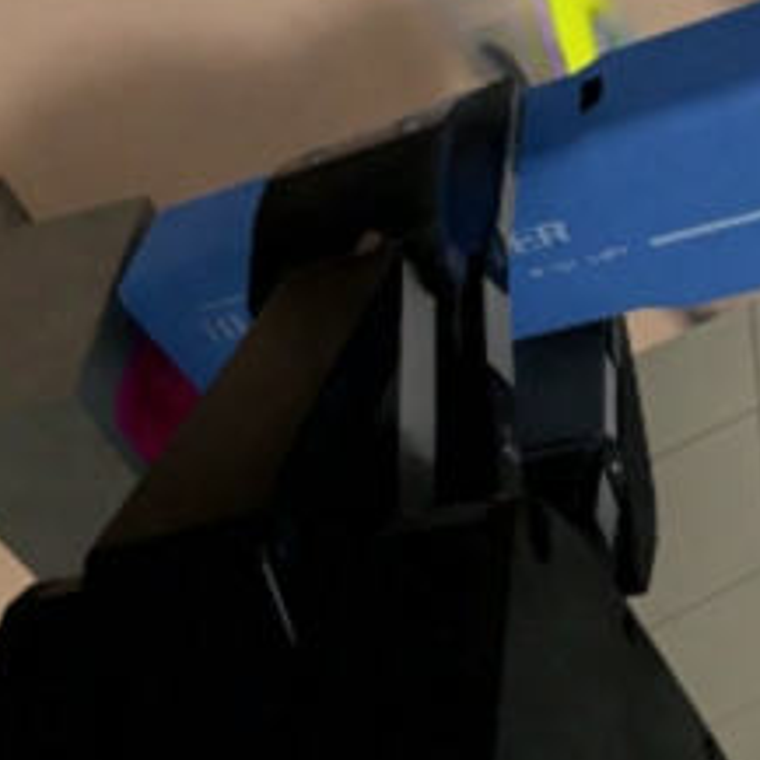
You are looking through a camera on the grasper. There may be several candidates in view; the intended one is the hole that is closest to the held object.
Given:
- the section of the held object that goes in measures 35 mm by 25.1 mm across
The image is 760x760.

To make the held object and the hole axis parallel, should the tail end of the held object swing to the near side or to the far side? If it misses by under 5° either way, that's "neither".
far side

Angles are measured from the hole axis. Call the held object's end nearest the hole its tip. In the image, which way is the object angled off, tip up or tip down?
Tip down

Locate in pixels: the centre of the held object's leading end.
[182, 311]

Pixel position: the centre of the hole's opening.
[184, 423]

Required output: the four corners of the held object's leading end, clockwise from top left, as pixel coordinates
[153, 211], [244, 325], [212, 411], [109, 295]

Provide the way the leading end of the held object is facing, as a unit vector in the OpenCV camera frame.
[-0.90, 0.26, 0.36]

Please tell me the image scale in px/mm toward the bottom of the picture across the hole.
5.2

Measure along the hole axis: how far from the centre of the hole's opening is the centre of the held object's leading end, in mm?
5 mm

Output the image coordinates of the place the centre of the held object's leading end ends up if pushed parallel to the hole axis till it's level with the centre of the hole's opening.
[160, 316]

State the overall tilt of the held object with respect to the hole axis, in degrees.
11°

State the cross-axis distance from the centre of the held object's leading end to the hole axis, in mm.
21 mm
